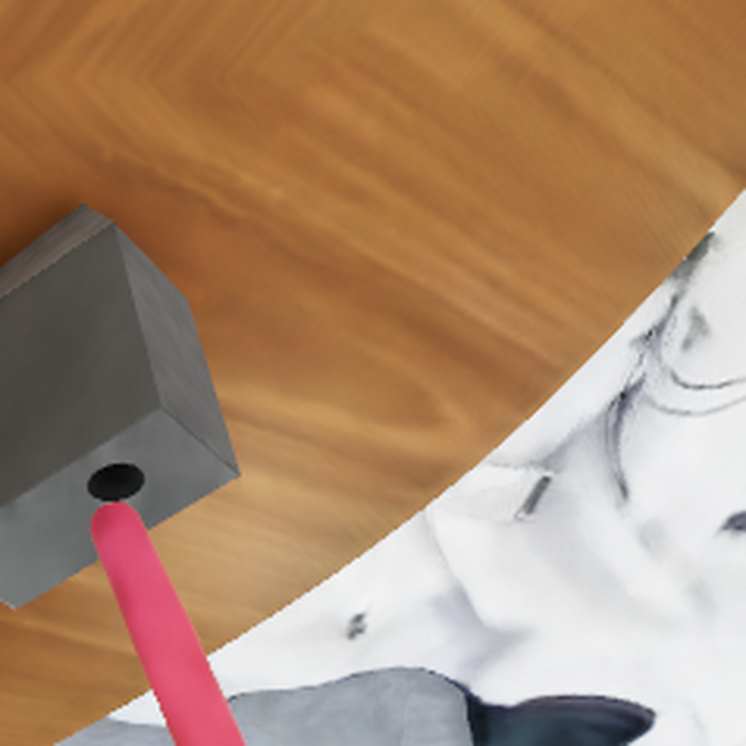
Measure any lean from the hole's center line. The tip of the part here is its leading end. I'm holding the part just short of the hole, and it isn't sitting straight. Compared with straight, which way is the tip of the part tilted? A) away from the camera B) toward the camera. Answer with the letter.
A

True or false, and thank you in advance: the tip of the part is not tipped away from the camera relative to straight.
False

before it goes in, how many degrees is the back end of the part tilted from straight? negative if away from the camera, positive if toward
+6.6°

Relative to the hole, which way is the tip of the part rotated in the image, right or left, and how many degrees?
Left, 8.3 degrees

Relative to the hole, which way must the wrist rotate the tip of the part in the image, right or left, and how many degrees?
Right, 8.3 degrees

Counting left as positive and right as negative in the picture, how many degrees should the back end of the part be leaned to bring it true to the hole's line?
8.3°

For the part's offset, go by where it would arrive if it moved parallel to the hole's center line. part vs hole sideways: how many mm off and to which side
2.1 mm, left

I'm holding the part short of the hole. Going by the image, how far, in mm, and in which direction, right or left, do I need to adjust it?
2.1 mm, right

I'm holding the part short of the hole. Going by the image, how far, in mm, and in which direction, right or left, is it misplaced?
2.1 mm, left

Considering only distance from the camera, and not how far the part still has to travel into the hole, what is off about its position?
It is too close to the camera

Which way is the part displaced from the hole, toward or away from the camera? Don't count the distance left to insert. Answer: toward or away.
toward
